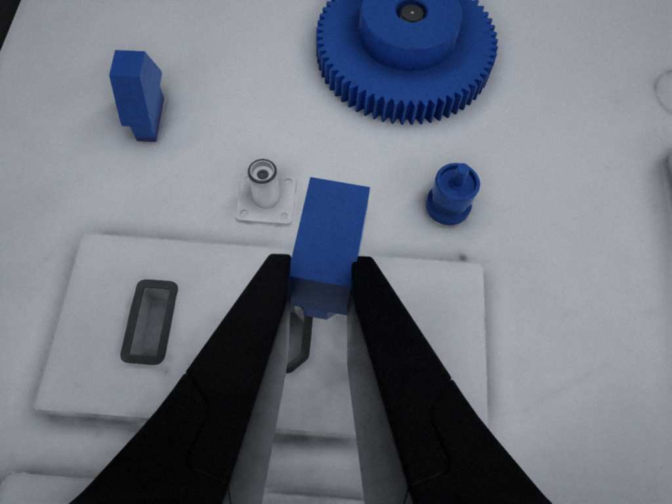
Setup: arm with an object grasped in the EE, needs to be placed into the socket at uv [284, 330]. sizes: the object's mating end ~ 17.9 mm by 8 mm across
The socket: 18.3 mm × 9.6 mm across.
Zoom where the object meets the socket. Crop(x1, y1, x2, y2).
crop(230, 210, 430, 410)
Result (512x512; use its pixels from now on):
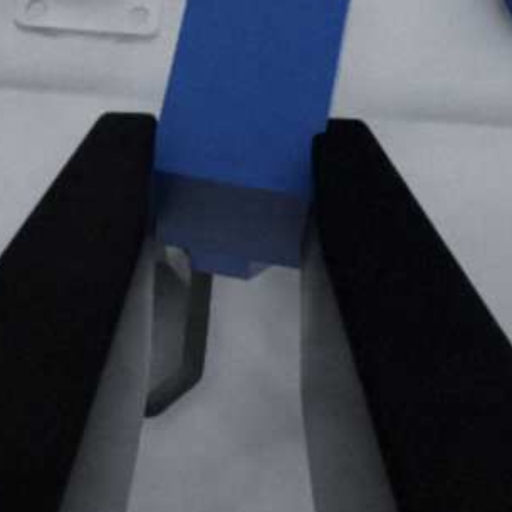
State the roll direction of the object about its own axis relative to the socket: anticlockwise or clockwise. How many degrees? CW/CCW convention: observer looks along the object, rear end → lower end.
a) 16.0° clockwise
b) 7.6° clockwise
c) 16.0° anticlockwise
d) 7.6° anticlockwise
b
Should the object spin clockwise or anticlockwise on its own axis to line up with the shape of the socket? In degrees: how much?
7.6° anticlockwise
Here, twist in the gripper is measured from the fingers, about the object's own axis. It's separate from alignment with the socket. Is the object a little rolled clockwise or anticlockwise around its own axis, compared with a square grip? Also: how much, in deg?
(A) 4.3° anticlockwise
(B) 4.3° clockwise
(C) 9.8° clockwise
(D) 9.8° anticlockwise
C
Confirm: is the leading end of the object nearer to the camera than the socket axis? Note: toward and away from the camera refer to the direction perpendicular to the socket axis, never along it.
no
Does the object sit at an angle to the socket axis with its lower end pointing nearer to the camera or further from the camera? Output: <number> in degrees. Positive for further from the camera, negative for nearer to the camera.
1.1
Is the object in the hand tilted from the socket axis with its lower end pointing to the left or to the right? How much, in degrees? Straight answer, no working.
0.1° right
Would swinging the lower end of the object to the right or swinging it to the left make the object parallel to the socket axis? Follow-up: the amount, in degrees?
0.1° left
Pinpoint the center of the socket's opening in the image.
[141, 308]
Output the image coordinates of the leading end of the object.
[252, 184]
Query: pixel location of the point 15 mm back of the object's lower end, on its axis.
[255, 118]
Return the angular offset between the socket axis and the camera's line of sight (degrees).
17.5
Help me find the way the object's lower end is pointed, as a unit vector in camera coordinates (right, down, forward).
[-0.03, 0.40, 0.92]
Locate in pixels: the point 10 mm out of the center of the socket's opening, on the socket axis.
[136, 278]
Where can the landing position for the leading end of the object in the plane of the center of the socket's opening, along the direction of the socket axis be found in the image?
[249, 284]
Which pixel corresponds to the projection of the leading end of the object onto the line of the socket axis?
[124, 212]
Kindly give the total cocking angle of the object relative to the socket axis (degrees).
1.1
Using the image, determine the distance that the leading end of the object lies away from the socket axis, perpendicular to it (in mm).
12
